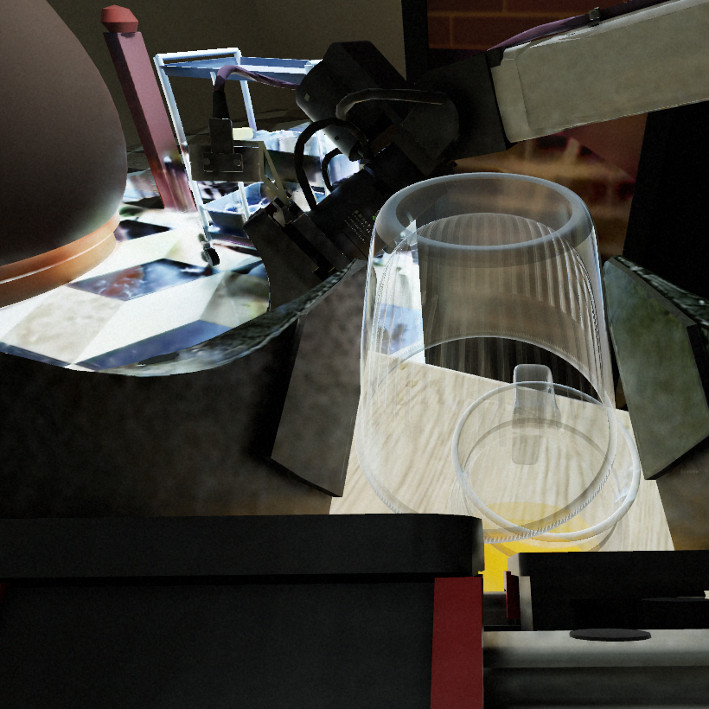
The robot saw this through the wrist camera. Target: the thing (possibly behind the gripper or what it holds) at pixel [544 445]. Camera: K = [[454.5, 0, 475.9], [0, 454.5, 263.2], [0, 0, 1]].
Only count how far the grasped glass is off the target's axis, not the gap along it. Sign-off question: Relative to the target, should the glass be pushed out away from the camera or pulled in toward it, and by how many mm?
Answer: Out away from the camera, 16.5 mm
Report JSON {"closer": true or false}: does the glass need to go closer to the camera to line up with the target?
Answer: {"closer": false}
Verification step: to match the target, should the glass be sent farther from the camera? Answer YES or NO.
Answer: YES
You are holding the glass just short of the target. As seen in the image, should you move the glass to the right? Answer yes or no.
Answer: Yes
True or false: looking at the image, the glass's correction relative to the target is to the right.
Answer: True
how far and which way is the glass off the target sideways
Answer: 22.7 mm left
